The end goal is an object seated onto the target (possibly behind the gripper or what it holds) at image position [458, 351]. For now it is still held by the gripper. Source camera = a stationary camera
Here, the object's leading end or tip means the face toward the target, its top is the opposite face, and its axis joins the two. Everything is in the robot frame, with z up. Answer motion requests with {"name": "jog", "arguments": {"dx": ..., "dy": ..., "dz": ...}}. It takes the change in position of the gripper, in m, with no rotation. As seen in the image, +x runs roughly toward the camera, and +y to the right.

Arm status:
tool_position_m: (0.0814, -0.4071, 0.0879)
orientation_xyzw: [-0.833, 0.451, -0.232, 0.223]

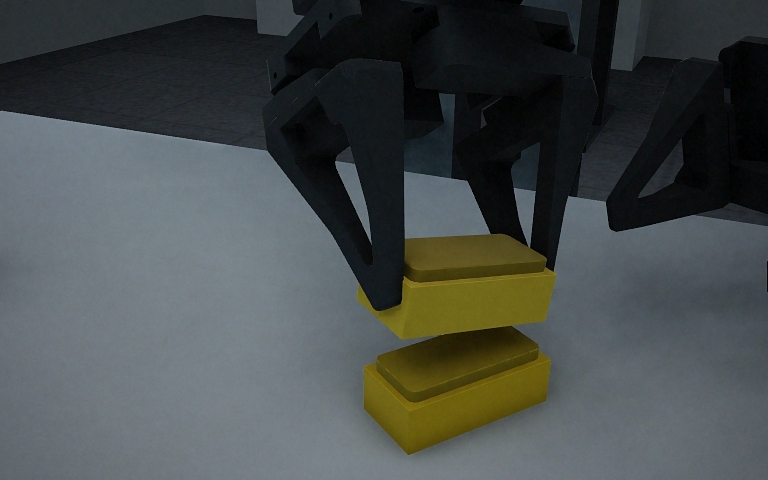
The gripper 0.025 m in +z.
{"name": "jog", "arguments": {"dx": 0.0000, "dy": 0.0000, "dz": 0.0250}}
